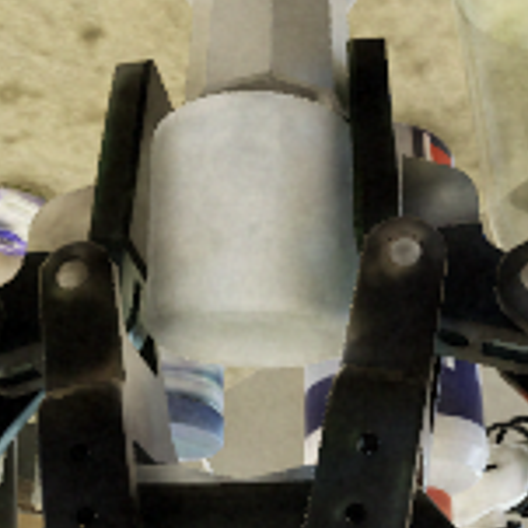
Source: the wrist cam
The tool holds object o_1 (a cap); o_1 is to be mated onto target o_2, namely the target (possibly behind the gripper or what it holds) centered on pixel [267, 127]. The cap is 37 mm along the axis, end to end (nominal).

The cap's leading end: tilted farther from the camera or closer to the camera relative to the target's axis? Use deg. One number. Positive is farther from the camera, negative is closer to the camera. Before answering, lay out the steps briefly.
If it were straight, the cap would be seen about 53° from end-on
It's seen about 60° from end-on
Its tail end leans 60 - 53 = 7° farther from the camera, so its leading end points closer to the camera
Final answer: -7

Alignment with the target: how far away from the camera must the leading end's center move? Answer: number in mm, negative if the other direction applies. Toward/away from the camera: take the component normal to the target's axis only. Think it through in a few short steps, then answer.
Leading end at (255, 139), target at (267, 127)
Gap along the axis ≈ 2.8 mm
Pushed straight on, it lands at (255, 127)
Its miss has a component of 0.4 px closer to the camera
Scale that way ≈ 3.53 px/mm
Offset = 0.4 / 3.53 = 0.1 mm
Final answer: +0.1
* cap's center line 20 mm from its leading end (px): (253, 246)
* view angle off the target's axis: 52°
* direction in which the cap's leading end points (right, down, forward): [-0.02, -0.82, 0.57]
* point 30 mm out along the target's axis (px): (264, 278)
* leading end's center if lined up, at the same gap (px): (267, 140)
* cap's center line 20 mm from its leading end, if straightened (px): (252, 238)
